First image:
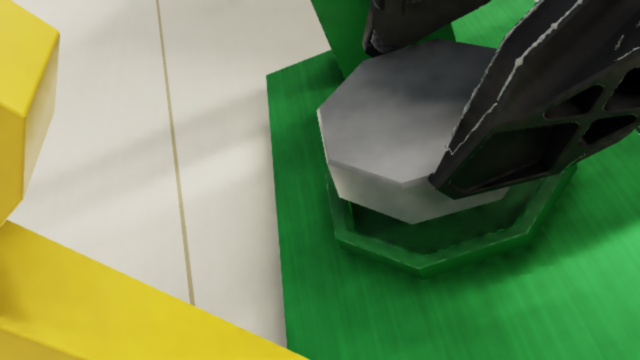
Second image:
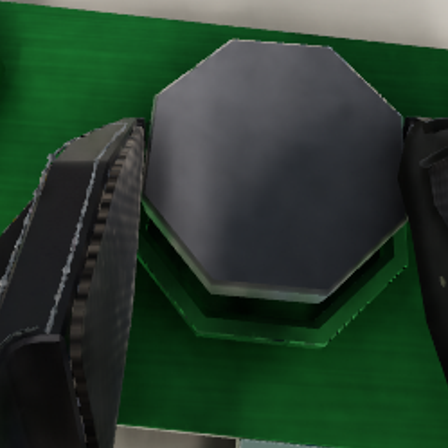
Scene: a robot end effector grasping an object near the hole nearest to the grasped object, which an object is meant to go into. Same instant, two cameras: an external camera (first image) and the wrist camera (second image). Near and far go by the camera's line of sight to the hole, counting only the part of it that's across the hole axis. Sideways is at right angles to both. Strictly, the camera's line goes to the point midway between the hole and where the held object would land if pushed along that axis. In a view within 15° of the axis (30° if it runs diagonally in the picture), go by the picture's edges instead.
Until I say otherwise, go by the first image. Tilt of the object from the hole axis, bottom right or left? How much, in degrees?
5 deg left

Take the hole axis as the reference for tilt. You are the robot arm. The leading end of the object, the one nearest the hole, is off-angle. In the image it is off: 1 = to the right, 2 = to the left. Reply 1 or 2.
2

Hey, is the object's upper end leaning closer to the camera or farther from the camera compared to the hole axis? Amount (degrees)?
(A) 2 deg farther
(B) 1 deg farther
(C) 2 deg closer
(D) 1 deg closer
C

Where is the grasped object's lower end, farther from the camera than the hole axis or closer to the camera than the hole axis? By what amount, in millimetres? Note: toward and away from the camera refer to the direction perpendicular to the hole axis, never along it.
1 mm closer
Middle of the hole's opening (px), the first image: (439, 165)
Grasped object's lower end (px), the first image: (430, 144)
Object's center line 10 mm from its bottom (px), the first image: (422, 110)
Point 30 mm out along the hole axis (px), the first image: (403, 60)
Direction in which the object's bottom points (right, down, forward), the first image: [0.27, 0.69, 0.67]
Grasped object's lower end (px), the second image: (270, 175)
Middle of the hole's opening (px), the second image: (267, 192)
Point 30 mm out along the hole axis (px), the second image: (292, 123)
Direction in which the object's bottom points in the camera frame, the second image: [-0.01, 0.43, 0.90]
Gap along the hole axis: 7 mm
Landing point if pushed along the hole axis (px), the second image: (265, 189)
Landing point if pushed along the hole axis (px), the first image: (438, 167)

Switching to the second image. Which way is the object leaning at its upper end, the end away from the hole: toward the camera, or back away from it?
Toward the camera

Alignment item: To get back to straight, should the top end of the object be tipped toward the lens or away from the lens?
The top end should be tipped 5° away from the lens.
